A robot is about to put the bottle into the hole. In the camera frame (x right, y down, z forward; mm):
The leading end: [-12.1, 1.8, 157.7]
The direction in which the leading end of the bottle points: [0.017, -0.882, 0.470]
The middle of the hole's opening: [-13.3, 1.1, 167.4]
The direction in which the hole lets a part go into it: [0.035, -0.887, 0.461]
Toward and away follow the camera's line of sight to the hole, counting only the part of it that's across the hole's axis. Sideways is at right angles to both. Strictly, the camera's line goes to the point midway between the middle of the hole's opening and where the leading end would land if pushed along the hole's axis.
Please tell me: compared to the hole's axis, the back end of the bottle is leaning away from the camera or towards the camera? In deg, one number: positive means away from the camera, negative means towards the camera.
-1

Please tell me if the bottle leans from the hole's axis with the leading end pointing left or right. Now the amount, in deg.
1° left

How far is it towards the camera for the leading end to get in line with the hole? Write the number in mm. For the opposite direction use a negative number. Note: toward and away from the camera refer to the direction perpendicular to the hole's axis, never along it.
-8.4

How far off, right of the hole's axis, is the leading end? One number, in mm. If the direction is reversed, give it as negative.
0.6
